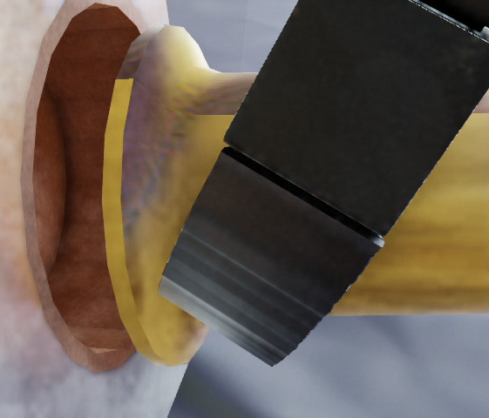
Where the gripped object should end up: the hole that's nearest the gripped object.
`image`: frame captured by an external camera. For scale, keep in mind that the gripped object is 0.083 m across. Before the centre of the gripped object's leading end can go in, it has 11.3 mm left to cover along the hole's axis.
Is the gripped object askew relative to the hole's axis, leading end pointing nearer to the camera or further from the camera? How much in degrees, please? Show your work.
If it were straight, the gripped object would be seen about 71° from end-on
It's seen about 71° from end-on
Its back end leans 71 - 71 = 0°
Final answer: 0 degrees

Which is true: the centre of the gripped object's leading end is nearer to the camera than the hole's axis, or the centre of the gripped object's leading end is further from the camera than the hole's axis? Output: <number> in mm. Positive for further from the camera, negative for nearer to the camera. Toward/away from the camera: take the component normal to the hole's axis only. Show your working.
Leading end at (170, 196), hole at (118, 179)
Gap along the axis ≈ 11.3 mm
Pushed straight in, it lands at (129, 195)
Its miss has a component of 11.2 px further from the camera
Scale that way ≈ 1.5 px/mm
Offset = 11.2 / 1.5 = 7.5 mm
Final answer: 7.5

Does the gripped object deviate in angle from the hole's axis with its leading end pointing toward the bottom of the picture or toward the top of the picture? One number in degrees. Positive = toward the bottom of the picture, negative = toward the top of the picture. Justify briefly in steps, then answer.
Leading end at (170, 196)
50 mm back along its center line: (377, 193)
If it were straight, that would be at (377, 197)
The difference has a component of 3.6 px toward the top of the picture
At about 4.36 px/mm, that's 3.6 / 4.36 = 0.8 mm
Its back end leans asin(0.8 / 50) = 1° that way, so its leading end points toward the bottom of the picture
Final answer: 1
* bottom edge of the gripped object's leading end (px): (173, 361)
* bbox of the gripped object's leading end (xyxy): [103, 27, 214, 363]
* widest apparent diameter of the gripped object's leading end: 335 px
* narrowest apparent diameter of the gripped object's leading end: 111 px
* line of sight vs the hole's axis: 67 degrees
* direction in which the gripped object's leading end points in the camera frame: [-0.94, 0.01, 0.34]
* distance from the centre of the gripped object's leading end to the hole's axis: 8.5 mm
